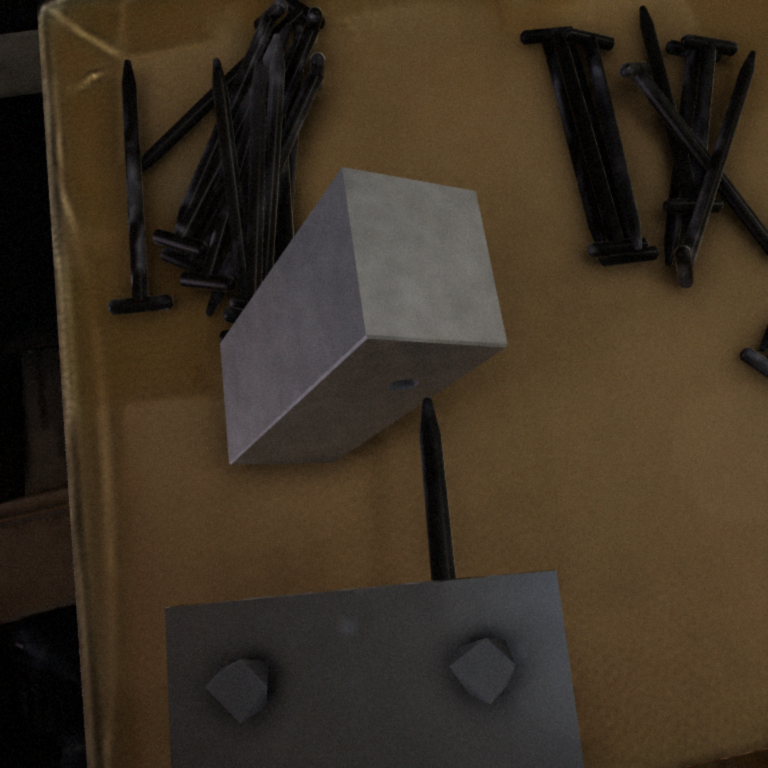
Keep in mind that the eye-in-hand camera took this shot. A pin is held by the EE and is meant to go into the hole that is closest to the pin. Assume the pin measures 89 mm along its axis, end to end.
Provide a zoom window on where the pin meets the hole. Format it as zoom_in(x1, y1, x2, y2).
zoom_in(350, 350, 550, 550)
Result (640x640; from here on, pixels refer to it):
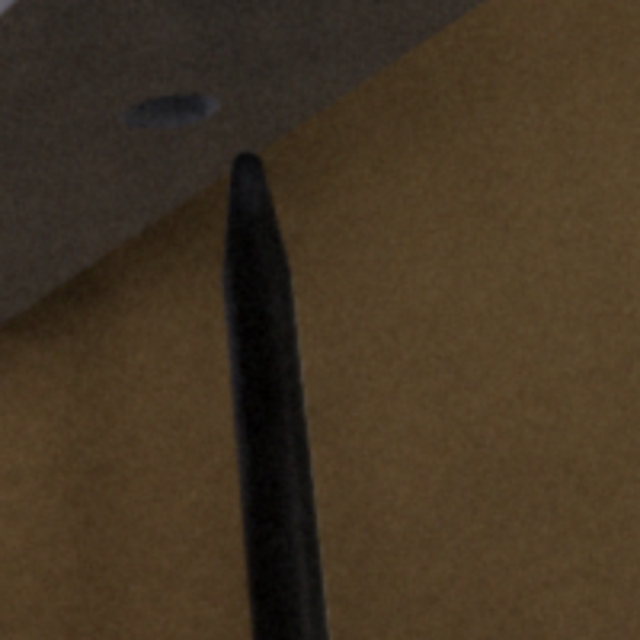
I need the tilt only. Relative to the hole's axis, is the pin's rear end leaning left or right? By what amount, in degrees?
Left, 4 degrees
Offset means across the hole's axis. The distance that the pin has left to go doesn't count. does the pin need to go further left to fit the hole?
yes
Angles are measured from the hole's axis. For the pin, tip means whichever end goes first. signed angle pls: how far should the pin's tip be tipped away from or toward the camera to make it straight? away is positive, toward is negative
-7°
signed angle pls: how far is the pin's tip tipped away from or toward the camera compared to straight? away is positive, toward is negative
+7°
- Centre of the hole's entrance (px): (169, 112)
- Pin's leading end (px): (245, 154)
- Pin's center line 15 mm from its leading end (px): (265, 362)
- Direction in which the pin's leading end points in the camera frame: [-0.06, -0.90, 0.42]
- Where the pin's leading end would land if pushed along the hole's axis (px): (237, 102)
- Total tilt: 8 degrees
